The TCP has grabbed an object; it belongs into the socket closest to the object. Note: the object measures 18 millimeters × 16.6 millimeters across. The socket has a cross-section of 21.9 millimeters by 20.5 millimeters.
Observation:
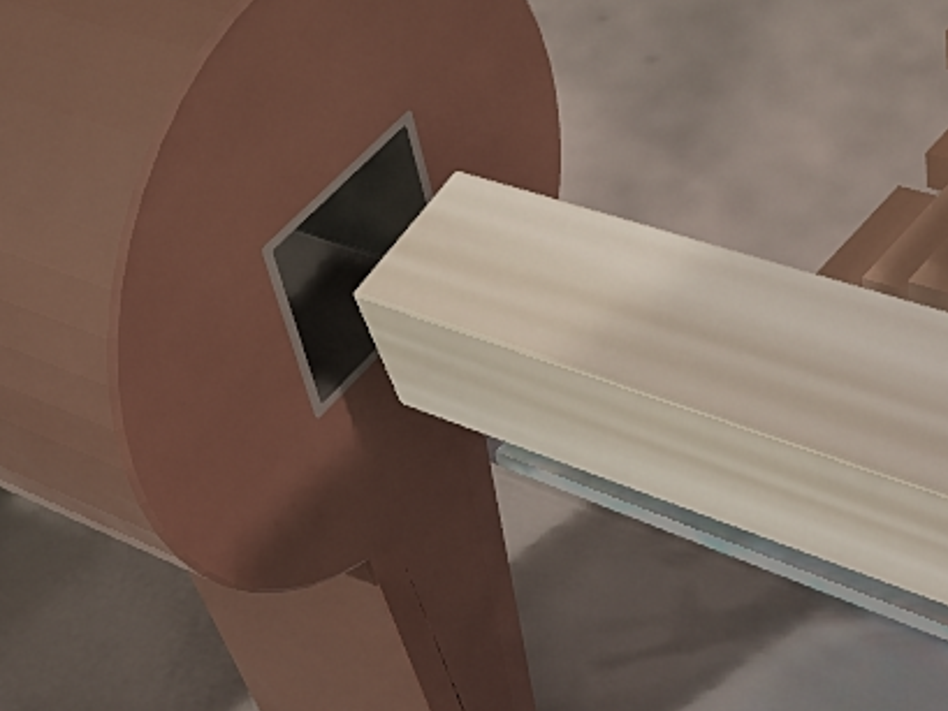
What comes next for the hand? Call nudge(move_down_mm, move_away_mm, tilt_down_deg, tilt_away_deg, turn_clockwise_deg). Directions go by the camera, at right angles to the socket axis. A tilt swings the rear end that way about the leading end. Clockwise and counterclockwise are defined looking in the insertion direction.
nudge(-0.2, -0.3, 0, 0, 7)

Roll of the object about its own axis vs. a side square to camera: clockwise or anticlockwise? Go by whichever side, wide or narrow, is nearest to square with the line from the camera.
clockwise

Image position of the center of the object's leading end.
[427, 287]

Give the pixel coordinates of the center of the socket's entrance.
[363, 264]

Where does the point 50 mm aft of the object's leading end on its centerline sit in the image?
[872, 433]

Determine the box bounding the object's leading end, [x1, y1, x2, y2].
[351, 168, 497, 404]

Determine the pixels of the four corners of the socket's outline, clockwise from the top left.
[271, 250], [405, 123], [445, 277], [321, 404]

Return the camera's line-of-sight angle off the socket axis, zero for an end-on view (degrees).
54°

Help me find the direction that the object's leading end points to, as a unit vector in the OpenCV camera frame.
[-0.78, -0.28, 0.56]

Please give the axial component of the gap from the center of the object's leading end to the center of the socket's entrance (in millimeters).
8.3 mm

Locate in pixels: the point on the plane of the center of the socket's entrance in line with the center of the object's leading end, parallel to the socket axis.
[364, 267]

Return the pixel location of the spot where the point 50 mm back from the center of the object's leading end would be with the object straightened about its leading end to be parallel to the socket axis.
[874, 430]
